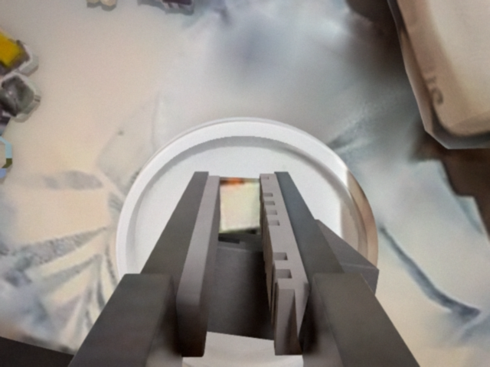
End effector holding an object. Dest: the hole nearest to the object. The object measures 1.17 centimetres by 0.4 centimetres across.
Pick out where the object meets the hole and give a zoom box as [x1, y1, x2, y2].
[140, 110, 290, 260]
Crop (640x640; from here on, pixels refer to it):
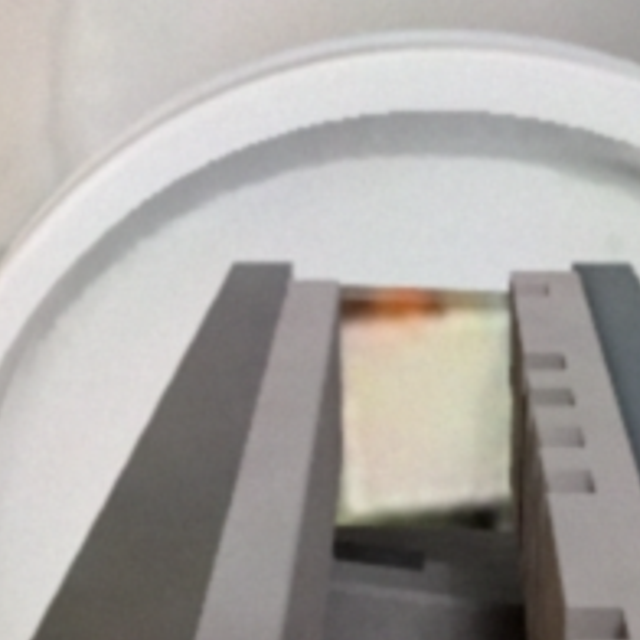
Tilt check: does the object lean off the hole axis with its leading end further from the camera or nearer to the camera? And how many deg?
9° further
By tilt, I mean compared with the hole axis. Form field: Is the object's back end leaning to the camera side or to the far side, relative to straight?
The back end leans 9° to the camera side.
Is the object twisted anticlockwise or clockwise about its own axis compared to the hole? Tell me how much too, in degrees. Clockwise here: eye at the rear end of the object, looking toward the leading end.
3° anticlockwise
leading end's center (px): [426, 515]
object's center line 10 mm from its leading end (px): [433, 362]
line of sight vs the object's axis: 68°
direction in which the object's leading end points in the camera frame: [-0.05, 0.97, 0.23]
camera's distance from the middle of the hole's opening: 8.8 cm
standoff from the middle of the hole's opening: 3.6 mm
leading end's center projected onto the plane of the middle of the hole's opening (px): [418, 571]
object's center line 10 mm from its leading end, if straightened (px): [447, 358]
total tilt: 10°
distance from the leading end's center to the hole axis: 6.5 mm
